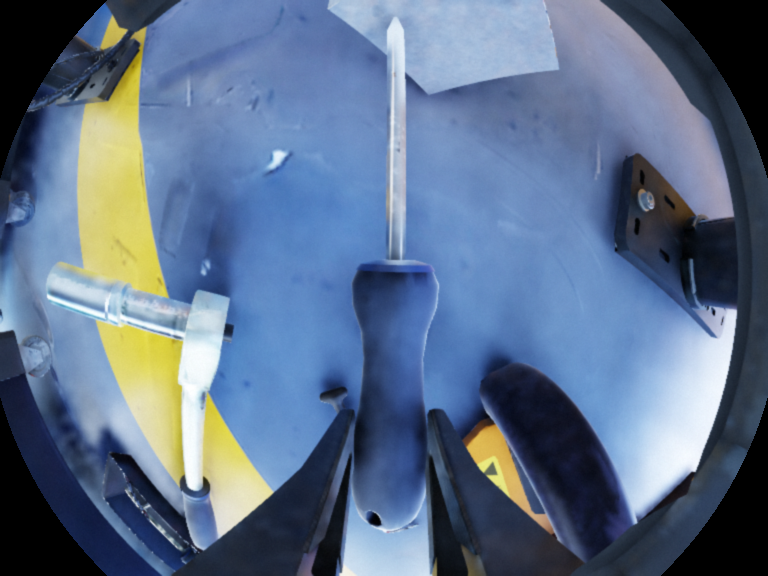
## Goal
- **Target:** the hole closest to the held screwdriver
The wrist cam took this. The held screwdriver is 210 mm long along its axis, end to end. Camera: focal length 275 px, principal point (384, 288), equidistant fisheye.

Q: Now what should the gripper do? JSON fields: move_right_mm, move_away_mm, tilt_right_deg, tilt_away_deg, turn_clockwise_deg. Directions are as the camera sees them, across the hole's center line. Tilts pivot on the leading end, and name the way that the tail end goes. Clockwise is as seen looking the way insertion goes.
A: {"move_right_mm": -6.3, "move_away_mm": -3.4, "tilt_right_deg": 0, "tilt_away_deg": -4, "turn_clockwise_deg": 0}
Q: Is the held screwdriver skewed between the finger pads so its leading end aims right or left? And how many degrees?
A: left, 1 degree
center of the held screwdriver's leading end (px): (395, 17)
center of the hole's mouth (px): (378, 11)
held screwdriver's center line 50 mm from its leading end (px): (395, 120)
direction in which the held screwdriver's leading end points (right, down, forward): [0.01, -0.99, -0.13]
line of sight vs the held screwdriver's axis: 41 degrees
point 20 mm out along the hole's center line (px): (377, 41)
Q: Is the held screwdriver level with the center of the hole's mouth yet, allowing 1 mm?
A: yes
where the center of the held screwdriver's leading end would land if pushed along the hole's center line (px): (395, 17)
